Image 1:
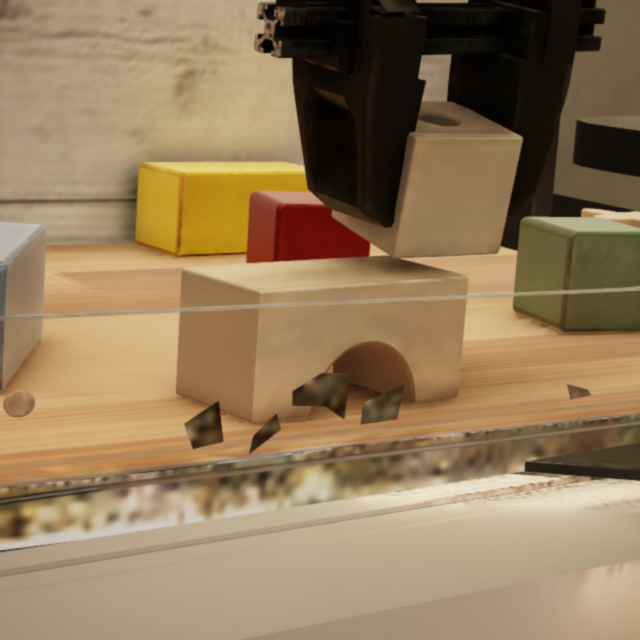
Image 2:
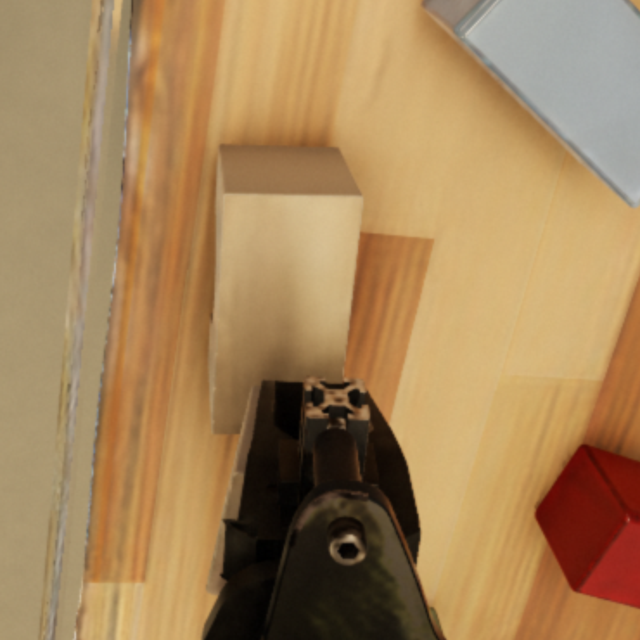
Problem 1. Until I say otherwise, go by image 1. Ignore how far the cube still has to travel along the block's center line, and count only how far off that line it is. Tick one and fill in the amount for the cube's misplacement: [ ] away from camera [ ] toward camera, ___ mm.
Away from camera, 24 mm

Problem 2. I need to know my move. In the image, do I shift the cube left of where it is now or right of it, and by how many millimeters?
Left of it, 19 mm

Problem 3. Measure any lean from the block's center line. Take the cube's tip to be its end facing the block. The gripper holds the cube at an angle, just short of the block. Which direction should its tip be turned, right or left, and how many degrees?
Right, 5 degrees

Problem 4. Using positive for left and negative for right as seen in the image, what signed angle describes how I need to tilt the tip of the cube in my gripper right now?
-5°

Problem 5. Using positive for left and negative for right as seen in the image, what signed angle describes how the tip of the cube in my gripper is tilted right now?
5°

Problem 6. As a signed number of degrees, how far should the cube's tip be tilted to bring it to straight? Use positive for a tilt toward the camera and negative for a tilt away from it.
+10°

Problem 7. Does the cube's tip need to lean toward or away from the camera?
It needs to lean toward the camera.

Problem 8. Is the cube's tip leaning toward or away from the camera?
It's leaning away from the camera.
